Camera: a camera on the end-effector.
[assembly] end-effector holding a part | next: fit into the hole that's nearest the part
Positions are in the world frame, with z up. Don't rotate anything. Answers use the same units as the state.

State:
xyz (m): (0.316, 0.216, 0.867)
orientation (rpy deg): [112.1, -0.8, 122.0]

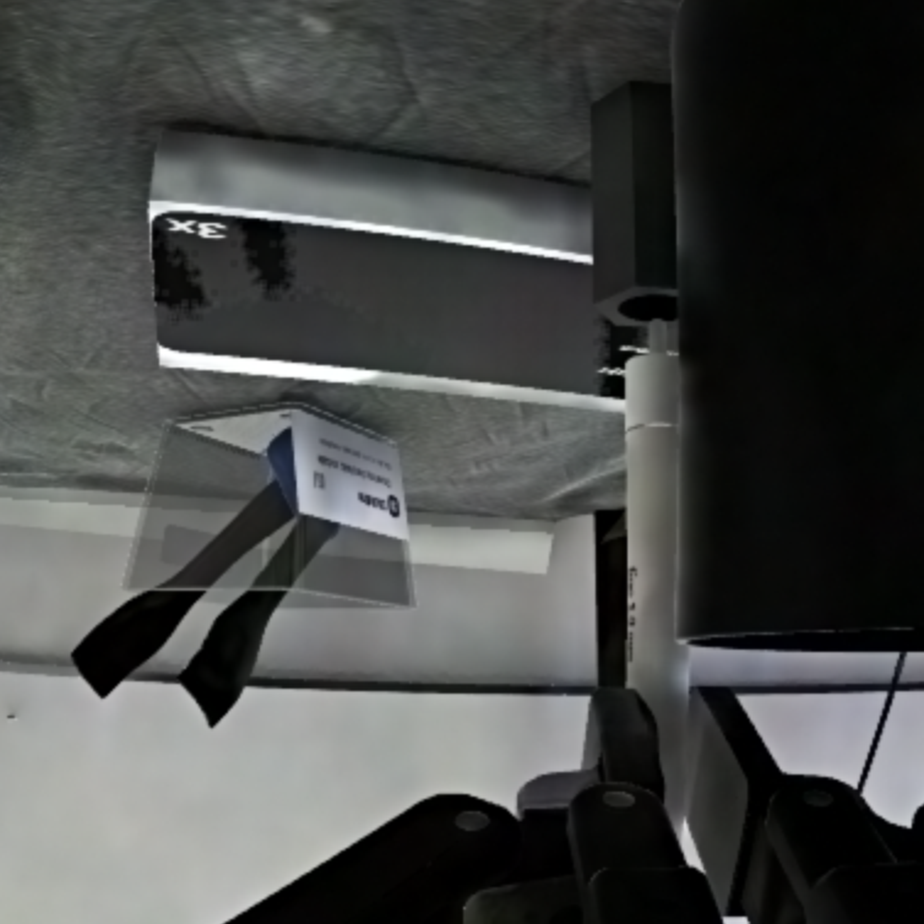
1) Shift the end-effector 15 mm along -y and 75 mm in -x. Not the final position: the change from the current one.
(-0.075, -0.015, 0.000)
